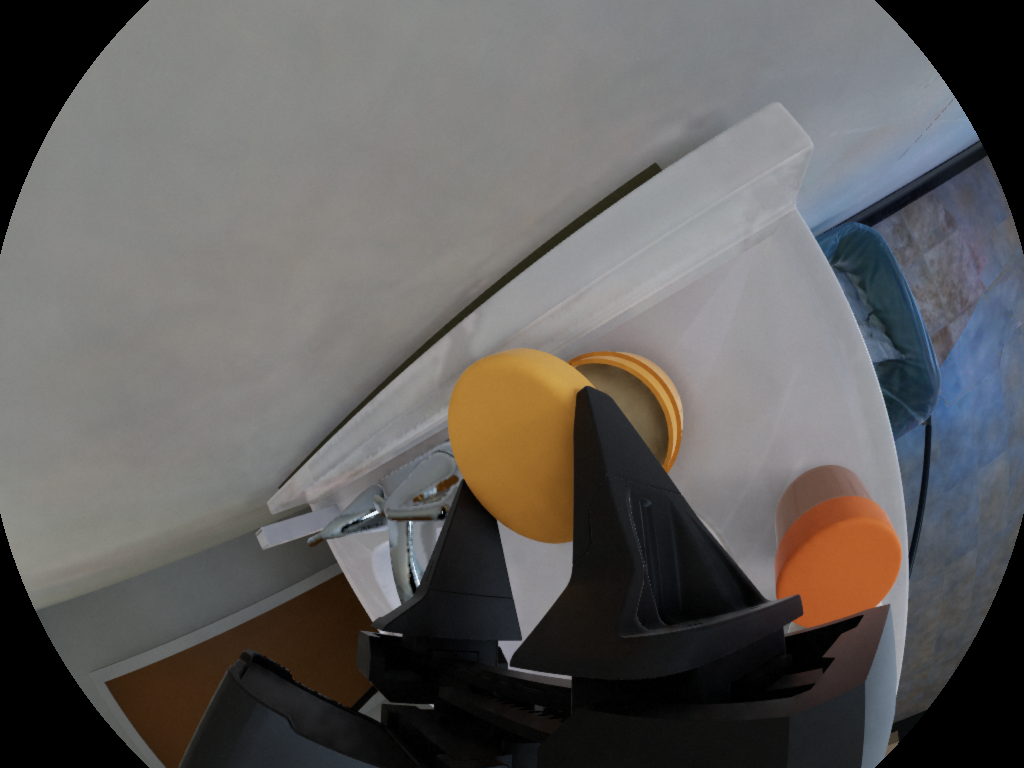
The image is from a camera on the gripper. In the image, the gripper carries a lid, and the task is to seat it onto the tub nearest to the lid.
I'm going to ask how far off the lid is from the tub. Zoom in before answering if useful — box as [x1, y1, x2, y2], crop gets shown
[400, 290, 770, 660]
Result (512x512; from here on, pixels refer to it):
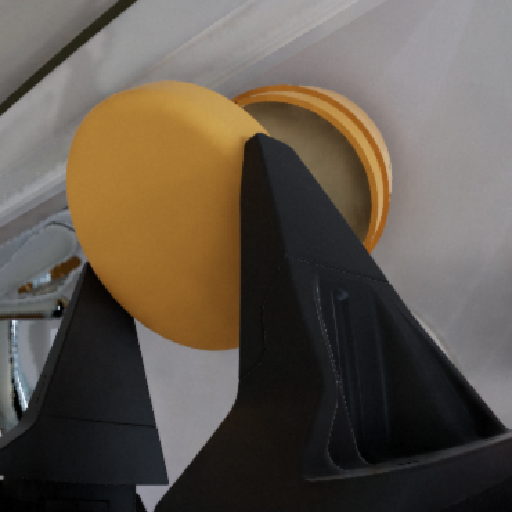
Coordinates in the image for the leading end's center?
[187, 215]
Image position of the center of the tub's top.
[273, 201]
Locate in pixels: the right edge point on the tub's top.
[378, 219]
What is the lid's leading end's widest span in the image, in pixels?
270
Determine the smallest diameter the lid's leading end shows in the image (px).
193
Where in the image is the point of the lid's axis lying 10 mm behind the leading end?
[163, 230]
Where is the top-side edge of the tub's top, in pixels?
[279, 93]
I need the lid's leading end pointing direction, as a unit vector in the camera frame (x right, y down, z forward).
[0.65, -0.28, 0.71]
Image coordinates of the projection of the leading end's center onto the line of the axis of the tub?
[227, 239]
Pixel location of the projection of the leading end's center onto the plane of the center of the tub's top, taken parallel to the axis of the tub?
[239, 182]
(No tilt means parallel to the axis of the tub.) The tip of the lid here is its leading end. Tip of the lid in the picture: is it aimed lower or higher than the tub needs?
higher
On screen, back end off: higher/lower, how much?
Lower, 7°
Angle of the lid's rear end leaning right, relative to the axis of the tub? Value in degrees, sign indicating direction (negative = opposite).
-7
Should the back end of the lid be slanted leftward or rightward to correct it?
It should be slanted rightward.
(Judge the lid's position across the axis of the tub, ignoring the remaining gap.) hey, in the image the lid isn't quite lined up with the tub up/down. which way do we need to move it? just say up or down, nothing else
down
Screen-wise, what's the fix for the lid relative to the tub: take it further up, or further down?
Take it further down on the screen.
